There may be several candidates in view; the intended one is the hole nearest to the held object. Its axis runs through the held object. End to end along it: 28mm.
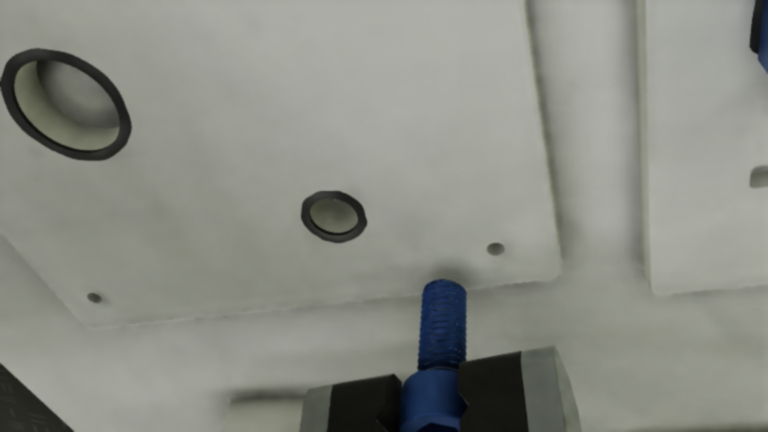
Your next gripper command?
Tilt the held object's back end 4° to the near side, pivoting on its leading end. Move the held object 22 mm left and 8 mm to the near side. Then guide it straight in.
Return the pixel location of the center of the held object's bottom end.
[444, 291]
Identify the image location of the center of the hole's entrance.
[333, 217]
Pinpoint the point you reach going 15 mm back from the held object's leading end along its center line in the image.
[441, 361]
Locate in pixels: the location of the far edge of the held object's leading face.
[440, 304]
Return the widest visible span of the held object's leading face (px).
44
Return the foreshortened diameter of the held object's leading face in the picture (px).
27
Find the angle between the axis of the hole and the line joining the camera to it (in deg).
43
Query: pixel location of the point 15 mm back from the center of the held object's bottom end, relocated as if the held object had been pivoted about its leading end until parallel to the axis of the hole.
[440, 358]
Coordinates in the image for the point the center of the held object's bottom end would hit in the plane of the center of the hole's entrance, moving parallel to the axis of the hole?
[445, 265]
